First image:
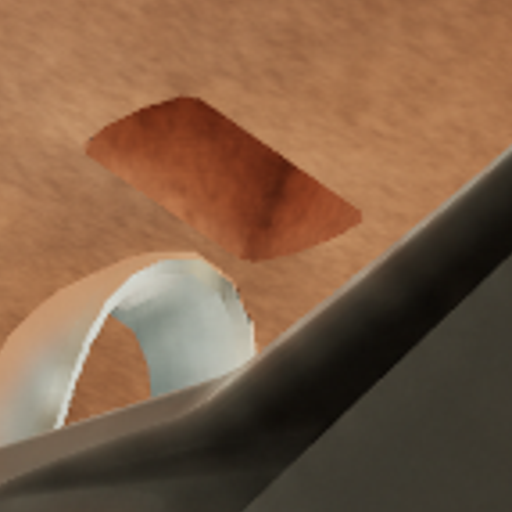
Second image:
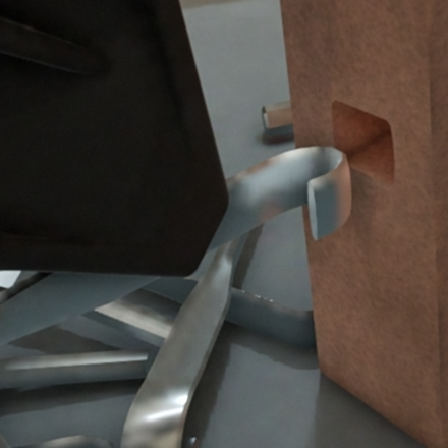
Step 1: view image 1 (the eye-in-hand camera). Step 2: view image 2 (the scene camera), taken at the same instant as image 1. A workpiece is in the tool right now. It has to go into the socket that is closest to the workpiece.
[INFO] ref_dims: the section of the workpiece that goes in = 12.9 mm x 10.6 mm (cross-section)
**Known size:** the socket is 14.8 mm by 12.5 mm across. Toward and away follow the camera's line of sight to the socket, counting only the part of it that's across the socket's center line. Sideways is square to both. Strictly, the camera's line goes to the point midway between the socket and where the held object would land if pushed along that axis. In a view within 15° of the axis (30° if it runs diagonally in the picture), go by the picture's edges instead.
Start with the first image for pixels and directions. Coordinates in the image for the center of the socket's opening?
[221, 182]

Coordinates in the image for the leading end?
[172, 280]

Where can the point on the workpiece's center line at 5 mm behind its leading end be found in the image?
[142, 348]

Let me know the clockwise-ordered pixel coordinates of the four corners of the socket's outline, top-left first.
[69, 143], [185, 87], [376, 222], [254, 269]

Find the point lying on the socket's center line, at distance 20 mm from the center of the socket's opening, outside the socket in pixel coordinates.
[110, 472]

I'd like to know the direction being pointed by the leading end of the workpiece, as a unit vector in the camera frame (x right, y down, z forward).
[0.36, -0.79, 0.50]

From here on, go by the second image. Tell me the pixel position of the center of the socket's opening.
[362, 142]

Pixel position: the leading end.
[343, 175]

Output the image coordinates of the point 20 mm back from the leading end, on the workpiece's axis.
[235, 229]

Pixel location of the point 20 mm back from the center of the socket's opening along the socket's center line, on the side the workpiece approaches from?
[265, 196]

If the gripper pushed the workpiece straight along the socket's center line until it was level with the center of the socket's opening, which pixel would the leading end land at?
[367, 161]

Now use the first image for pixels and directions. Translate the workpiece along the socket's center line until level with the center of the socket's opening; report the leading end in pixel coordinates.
[201, 204]

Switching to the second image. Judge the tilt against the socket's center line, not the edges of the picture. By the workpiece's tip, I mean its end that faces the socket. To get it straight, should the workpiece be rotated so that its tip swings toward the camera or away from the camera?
Away from the camera

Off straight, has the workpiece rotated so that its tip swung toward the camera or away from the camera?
Toward the camera

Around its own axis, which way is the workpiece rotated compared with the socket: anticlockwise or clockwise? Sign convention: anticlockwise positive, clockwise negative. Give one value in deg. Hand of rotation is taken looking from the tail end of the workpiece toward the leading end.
1

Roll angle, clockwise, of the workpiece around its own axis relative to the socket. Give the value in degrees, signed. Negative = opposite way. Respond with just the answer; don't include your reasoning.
-1

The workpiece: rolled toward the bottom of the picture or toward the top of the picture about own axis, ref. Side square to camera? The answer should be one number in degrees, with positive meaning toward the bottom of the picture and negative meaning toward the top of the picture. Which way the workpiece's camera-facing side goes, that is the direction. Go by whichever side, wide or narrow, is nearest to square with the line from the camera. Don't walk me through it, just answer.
35

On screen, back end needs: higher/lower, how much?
Lower, 4°

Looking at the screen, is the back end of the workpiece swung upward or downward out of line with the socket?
upward
